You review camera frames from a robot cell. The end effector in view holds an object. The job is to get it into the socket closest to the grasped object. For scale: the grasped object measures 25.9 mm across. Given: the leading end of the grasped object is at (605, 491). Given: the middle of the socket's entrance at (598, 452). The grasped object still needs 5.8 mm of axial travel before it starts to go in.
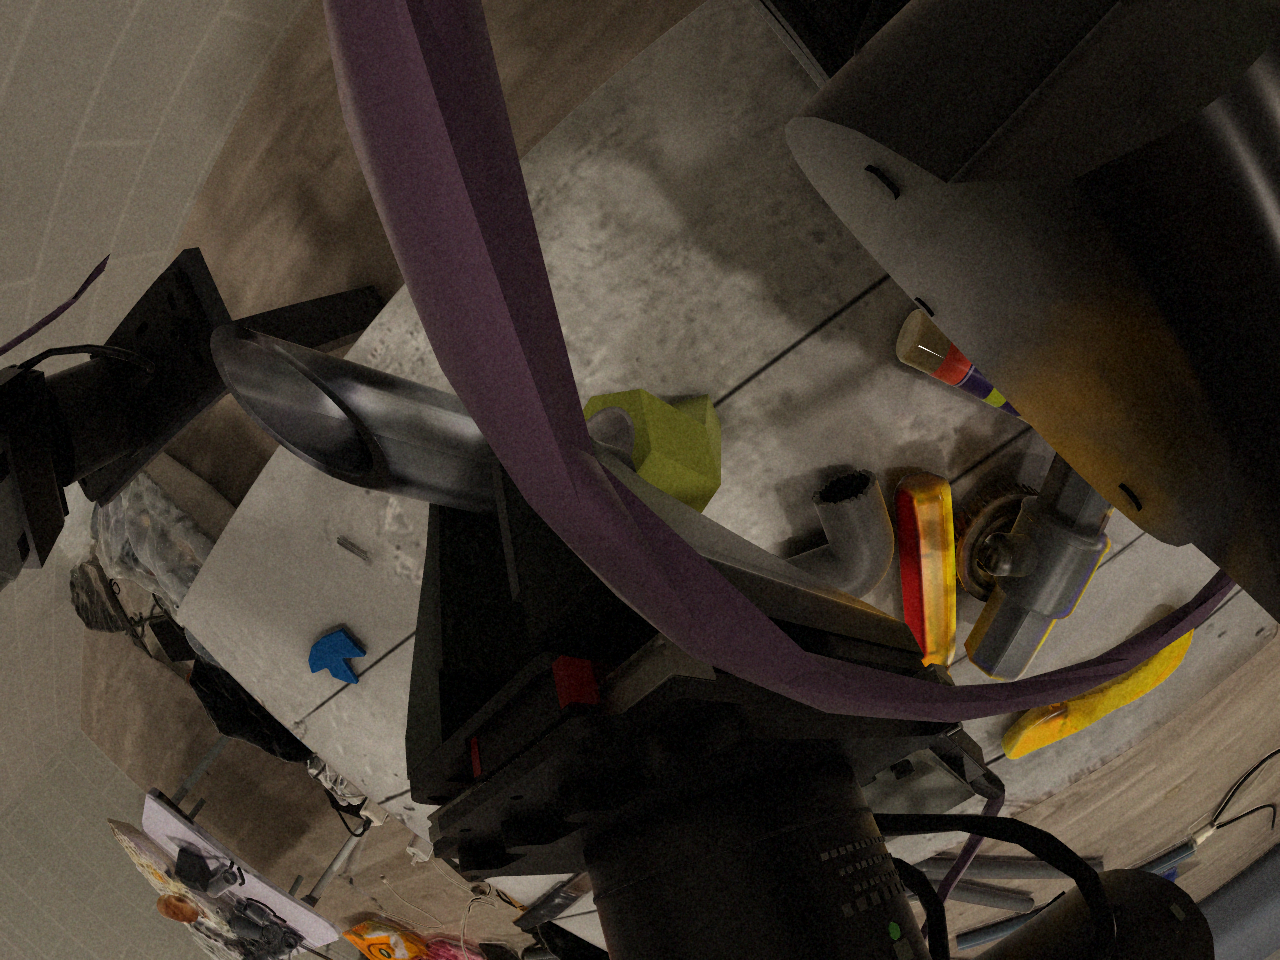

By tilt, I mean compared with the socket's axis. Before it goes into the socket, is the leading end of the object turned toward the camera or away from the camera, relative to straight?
away
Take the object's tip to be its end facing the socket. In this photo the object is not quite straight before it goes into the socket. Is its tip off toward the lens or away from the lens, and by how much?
Away from the lens, 2°
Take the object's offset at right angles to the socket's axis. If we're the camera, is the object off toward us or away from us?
toward us
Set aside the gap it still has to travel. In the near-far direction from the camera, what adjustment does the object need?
Move it farther from the camera.
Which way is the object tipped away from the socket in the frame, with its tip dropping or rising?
rising
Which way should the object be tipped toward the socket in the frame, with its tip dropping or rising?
dropping
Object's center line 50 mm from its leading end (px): (448, 450)
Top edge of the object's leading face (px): (620, 448)
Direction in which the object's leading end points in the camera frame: [0.71, 0.21, 0.68]
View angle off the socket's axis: 54 degrees
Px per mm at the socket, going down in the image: 3.2
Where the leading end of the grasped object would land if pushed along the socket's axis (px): (620, 497)
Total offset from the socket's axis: 20.9 mm
